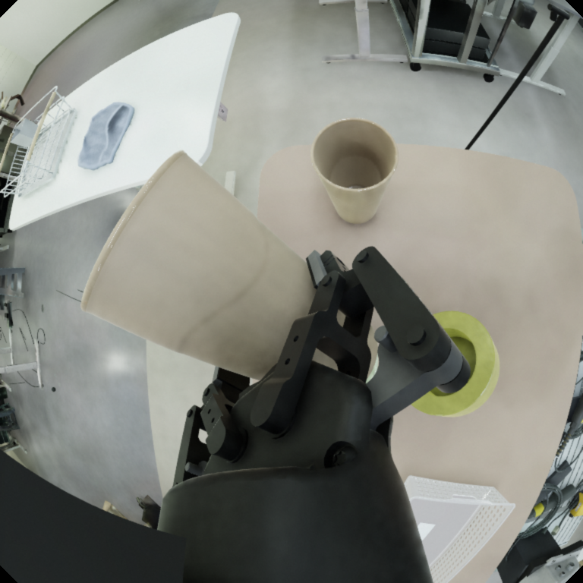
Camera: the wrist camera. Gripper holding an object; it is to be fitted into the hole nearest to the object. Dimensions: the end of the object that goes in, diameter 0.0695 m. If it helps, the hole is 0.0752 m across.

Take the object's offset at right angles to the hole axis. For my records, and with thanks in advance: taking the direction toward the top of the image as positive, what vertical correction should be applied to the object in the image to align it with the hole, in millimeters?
+36.5 mm
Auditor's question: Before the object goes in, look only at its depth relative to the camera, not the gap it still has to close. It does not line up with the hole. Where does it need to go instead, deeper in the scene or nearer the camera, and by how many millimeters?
Nearer the camera, 19.4 mm
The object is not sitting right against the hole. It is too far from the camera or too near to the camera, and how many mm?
Too far from the camera, by 19.4 mm.
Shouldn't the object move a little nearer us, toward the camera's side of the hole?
Yes
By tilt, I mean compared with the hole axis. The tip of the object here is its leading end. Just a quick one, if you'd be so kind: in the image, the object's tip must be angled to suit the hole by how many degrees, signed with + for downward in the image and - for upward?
-5.1°
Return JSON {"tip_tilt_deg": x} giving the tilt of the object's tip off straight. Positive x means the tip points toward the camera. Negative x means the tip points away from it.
{"tip_tilt_deg": 2.9}
